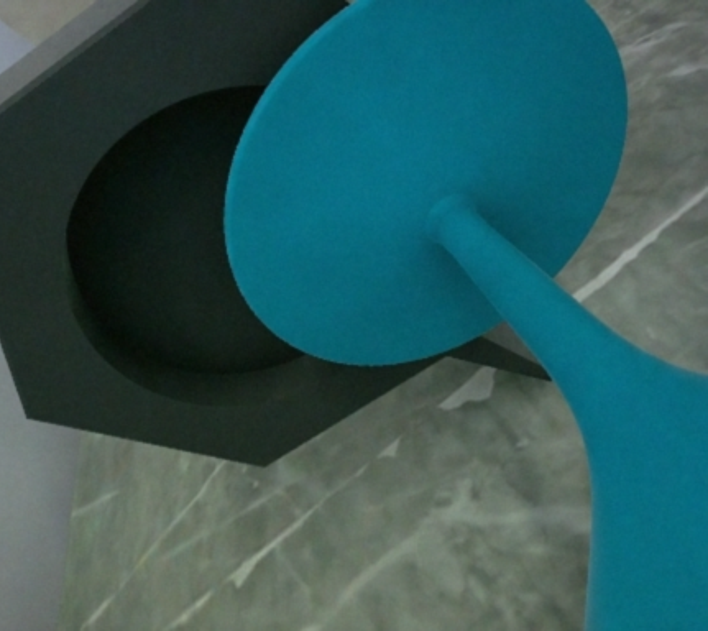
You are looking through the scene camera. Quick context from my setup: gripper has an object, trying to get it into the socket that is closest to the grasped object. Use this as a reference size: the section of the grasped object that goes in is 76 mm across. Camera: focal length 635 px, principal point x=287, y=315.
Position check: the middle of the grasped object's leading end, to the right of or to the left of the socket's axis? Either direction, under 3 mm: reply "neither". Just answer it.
Right
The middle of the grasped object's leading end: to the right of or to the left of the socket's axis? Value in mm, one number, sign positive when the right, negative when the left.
29.6
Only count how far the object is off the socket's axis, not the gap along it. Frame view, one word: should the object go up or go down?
down
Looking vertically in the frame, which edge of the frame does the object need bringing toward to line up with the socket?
The bottom edge
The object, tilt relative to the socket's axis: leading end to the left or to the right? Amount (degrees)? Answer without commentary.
Left, 3°
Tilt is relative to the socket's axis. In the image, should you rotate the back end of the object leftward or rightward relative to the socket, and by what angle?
Leftward, 3°
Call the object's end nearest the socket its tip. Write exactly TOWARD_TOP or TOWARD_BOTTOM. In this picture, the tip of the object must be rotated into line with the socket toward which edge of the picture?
TOWARD_BOTTOM
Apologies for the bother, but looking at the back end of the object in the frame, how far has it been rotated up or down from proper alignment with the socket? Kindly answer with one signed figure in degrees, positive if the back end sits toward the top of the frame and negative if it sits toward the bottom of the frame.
-4°
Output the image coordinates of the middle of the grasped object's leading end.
x=430, y=198
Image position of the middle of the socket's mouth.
x=252, y=270
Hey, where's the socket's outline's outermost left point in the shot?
x=66, y=292
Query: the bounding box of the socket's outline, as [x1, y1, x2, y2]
[62, 86, 420, 406]
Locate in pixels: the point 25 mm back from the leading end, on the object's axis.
x=504, y=274
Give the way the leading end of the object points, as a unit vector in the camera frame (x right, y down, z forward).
[-0.28, -0.60, 0.75]
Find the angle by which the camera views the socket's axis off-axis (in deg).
32°
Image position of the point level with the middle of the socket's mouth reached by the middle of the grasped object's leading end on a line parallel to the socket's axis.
x=391, y=160
